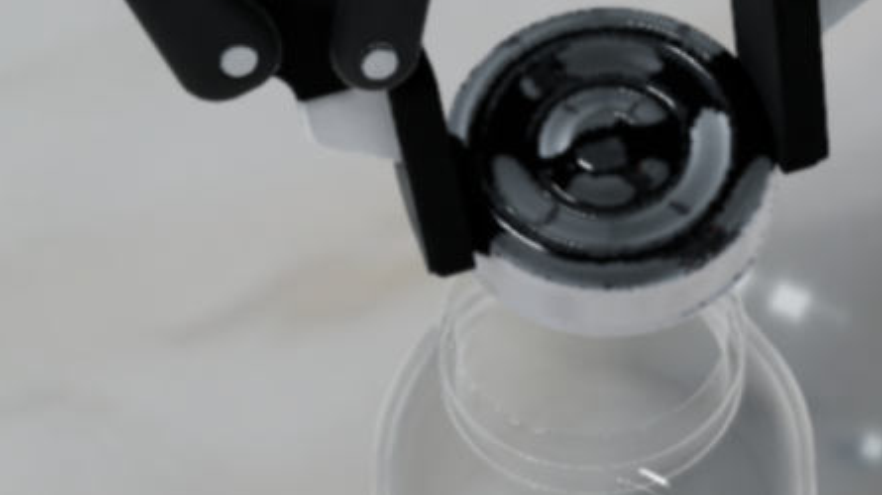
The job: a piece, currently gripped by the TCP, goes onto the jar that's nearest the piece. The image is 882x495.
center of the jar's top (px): (591, 315)
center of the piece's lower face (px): (609, 186)
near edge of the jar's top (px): (592, 445)
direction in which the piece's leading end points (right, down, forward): [0.02, 0.51, 0.86]
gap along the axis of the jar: 10.9 mm
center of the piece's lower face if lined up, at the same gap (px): (590, 273)
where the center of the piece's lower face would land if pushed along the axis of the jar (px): (609, 229)
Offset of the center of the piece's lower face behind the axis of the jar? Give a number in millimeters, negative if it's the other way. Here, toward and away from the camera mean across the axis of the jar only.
17.0
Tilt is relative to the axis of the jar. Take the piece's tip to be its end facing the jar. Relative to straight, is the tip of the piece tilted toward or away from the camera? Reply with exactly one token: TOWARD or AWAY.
AWAY
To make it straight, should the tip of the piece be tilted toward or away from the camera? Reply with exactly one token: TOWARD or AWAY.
TOWARD
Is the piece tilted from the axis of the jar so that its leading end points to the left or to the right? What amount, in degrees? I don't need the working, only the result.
right, 1°
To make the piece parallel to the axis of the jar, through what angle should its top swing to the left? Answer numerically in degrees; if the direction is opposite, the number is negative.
-1
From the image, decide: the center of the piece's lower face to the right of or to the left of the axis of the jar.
right
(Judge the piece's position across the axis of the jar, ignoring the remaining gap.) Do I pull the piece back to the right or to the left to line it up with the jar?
left
